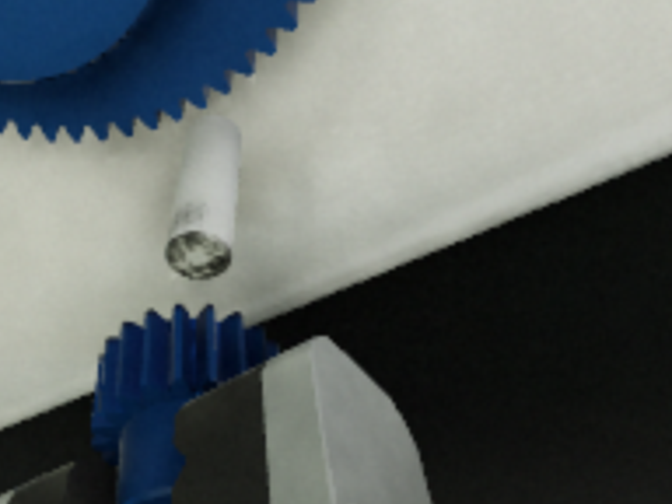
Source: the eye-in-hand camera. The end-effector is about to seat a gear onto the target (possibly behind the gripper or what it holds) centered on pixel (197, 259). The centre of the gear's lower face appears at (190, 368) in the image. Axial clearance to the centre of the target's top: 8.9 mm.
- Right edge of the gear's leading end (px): (281, 373)
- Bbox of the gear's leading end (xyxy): [99, 303, 282, 421]
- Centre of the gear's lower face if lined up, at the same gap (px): (189, 319)
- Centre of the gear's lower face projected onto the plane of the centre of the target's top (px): (197, 310)

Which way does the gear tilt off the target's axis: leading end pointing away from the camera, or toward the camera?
Away

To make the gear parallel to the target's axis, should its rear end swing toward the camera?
No

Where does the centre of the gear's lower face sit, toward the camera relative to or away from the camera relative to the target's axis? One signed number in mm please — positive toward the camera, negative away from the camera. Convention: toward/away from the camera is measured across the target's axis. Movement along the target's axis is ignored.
-9.3

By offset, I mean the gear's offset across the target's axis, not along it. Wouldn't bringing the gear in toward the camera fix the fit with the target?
Yes

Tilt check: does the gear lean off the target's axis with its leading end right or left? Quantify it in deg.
Left, 5°

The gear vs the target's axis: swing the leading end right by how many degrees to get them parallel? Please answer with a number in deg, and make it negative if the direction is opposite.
+5
